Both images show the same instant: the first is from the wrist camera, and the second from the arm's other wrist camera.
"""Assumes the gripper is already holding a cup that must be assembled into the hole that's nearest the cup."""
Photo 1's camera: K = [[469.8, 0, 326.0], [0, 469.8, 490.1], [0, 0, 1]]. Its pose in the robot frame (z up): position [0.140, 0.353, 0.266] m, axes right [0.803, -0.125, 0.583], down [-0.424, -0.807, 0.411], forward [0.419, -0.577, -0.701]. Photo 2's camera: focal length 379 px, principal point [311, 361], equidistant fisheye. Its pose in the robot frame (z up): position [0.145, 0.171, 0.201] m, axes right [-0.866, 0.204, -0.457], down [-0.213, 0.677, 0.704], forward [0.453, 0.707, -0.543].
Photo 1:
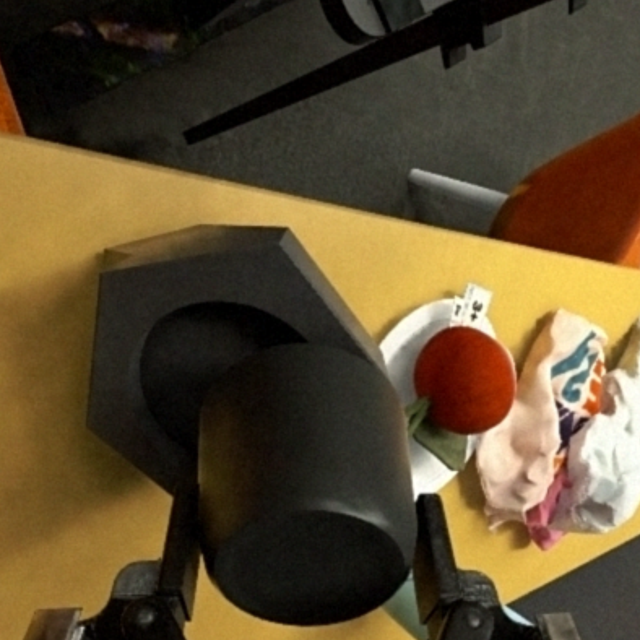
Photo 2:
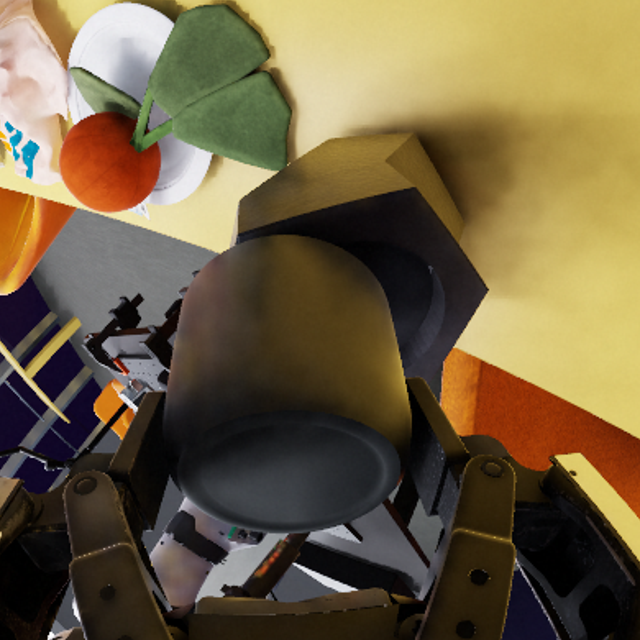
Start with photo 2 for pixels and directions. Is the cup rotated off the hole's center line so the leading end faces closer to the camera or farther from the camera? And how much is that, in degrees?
7 deg farther
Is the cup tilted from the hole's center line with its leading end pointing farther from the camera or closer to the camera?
Farther
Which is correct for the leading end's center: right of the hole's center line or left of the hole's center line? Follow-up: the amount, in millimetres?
27.4 mm left
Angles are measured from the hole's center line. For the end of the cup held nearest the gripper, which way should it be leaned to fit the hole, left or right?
right
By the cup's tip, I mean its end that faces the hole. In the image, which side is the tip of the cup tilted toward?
Right
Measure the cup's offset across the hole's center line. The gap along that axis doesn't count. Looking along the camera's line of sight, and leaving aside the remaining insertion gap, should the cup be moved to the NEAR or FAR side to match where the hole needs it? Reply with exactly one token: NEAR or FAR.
FAR
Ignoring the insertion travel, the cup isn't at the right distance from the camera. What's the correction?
Move it farther from the camera.
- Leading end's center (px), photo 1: [304, 436]
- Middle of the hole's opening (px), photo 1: [232, 405]
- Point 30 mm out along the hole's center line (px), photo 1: [218, 443]
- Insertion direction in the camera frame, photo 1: [0.01, -0.58, 0.81]
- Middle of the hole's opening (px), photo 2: [355, 326]
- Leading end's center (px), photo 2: [285, 333]
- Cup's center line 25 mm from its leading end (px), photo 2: [287, 375]
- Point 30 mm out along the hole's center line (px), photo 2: [373, 378]
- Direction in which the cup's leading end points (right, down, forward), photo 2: [-0.08, -0.62, 0.78]
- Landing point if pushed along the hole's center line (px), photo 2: [283, 320]
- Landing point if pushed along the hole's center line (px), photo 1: [305, 426]
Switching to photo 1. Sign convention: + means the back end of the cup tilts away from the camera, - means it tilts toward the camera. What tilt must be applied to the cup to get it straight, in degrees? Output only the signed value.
-6
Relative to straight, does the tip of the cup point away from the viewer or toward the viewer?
toward
